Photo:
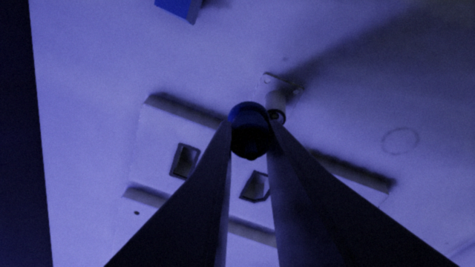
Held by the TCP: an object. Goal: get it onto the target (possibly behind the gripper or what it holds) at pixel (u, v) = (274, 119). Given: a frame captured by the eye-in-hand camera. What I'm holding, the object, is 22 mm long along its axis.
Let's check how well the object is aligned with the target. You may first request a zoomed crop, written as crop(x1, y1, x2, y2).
crop(190, 90, 310, 210)
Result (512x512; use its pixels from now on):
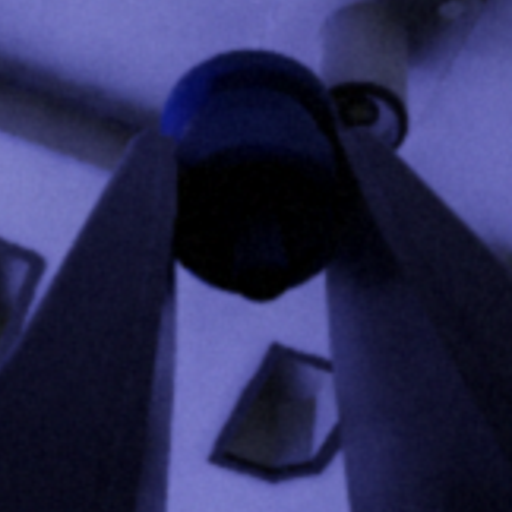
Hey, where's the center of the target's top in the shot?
(358, 126)
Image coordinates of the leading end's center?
(248, 125)
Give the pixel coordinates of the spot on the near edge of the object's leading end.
(254, 45)
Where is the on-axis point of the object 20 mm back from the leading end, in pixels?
(265, 270)
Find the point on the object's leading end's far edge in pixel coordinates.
(242, 199)
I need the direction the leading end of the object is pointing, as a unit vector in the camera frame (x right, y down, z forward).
[-0.03, -0.54, 0.84]
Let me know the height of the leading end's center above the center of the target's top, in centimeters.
0.3 cm
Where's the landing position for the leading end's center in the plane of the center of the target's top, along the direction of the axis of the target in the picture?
(252, 103)
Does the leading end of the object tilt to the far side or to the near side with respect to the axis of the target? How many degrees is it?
far side, 3°
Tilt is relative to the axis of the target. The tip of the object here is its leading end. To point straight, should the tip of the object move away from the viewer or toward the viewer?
toward
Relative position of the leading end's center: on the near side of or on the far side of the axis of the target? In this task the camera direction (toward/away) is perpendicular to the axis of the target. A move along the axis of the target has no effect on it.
near side
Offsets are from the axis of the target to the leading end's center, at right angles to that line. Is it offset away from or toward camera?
Toward
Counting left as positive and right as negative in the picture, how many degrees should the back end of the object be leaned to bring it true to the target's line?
9°
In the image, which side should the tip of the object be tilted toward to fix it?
Right
